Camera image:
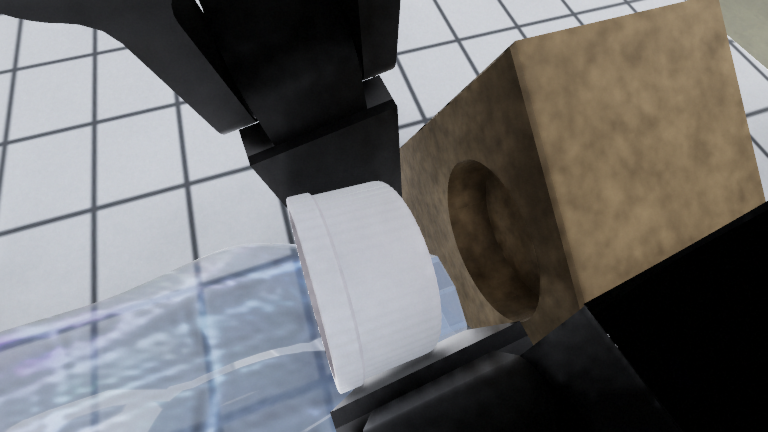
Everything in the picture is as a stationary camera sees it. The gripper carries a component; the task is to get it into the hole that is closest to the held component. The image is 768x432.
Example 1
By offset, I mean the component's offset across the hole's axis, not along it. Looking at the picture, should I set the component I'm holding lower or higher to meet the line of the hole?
lower
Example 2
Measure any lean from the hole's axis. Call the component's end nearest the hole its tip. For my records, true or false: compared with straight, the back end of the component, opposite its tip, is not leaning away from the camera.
True
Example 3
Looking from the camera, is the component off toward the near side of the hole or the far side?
Near side
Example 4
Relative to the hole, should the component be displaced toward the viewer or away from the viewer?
Away from the viewer
